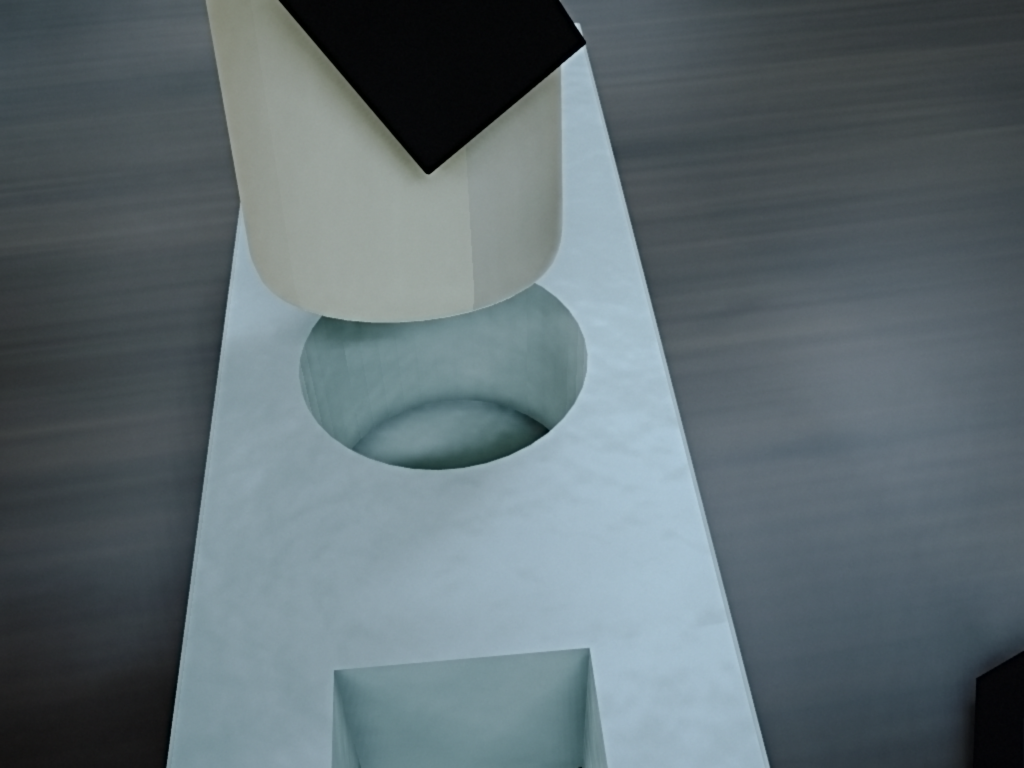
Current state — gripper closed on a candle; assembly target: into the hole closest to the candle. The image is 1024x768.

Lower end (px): (409, 254)
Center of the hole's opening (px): (443, 357)
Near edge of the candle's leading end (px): (415, 325)
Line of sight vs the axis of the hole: 45°
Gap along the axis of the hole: 22.4 mm
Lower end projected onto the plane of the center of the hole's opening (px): (420, 350)
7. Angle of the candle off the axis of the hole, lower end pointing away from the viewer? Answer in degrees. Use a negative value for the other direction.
-16
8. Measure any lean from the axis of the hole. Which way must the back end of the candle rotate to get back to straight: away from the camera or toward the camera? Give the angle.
Toward the camera, 16°
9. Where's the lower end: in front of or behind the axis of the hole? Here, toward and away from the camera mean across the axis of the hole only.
Behind
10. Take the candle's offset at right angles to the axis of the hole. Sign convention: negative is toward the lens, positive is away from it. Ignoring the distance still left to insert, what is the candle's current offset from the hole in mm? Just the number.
2.2
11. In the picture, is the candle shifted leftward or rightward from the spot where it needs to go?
It's shifted leftward.
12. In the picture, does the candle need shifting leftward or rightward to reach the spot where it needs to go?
It needs shifting rightward.
